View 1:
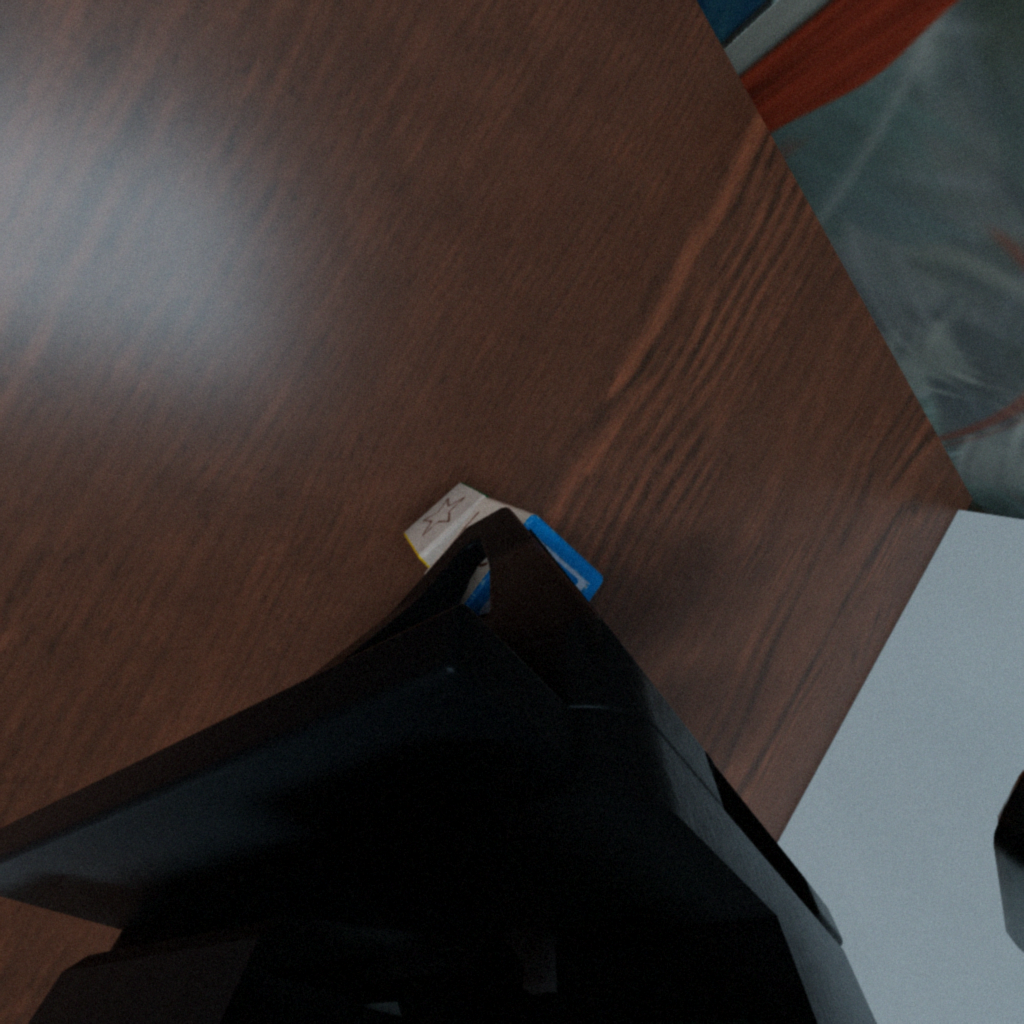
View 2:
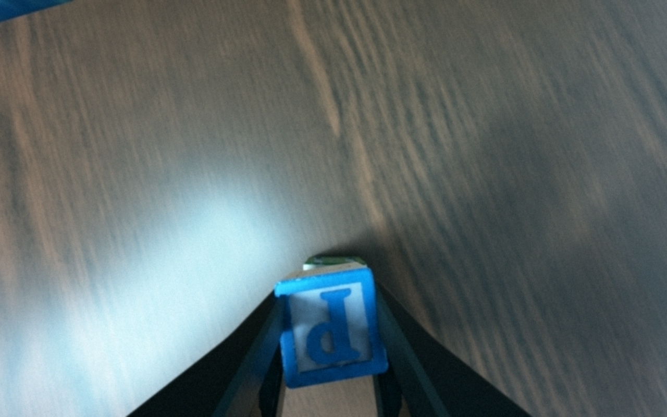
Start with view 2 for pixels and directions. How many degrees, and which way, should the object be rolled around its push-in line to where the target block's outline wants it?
9° clockwise.
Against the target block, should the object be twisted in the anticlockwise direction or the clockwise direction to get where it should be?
clockwise
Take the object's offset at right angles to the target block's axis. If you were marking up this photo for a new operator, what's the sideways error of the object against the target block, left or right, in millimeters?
Left, 2.6 mm
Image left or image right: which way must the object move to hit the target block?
Image right
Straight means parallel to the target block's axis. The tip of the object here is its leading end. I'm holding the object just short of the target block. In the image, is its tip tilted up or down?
Down
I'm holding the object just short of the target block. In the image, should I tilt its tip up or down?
Up
